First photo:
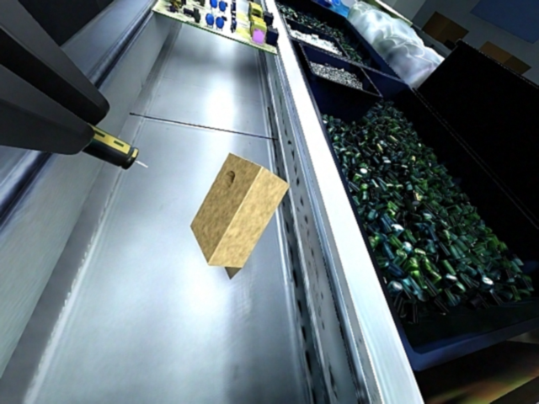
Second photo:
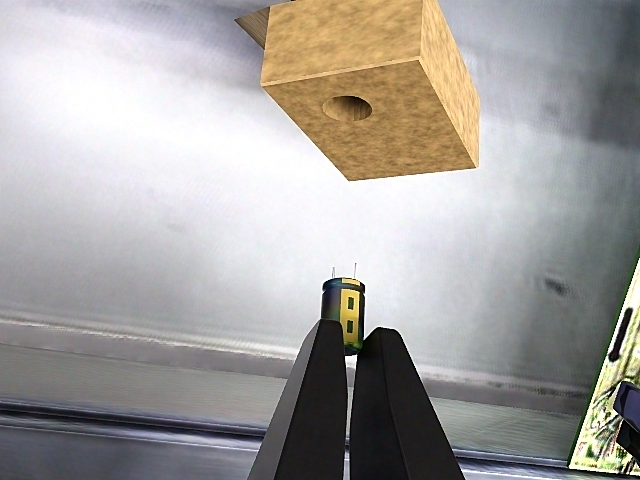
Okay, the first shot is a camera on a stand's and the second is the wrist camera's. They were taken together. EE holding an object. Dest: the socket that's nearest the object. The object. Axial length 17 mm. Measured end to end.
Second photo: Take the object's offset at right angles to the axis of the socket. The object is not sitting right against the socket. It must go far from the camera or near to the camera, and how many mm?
Near to the camera, by 8.4 mm.
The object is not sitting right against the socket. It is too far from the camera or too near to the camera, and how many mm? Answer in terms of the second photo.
Too far from the camera, by 8.4 mm.
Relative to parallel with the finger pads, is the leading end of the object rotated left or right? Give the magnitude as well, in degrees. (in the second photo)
Right, 1°
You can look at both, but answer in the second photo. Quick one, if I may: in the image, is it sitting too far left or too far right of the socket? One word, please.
right
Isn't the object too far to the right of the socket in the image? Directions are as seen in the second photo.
Yes
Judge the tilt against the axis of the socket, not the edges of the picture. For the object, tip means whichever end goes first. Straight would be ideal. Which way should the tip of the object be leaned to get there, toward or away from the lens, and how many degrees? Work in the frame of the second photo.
Toward the lens, 6°
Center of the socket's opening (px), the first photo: (227, 180)
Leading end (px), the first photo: (146, 166)
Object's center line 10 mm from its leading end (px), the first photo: (111, 149)
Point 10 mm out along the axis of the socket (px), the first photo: (208, 171)
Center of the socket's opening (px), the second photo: (347, 108)
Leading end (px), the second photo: (344, 265)
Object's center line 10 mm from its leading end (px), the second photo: (342, 313)
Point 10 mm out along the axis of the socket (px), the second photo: (343, 154)
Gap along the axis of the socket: 29.9 mm
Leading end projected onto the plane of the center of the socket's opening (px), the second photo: (355, 129)
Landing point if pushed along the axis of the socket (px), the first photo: (218, 194)
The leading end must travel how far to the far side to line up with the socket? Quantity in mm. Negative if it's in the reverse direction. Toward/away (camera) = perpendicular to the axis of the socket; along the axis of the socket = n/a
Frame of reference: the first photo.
-2.8
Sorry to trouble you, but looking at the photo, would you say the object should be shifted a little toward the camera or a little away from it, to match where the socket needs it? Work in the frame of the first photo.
toward
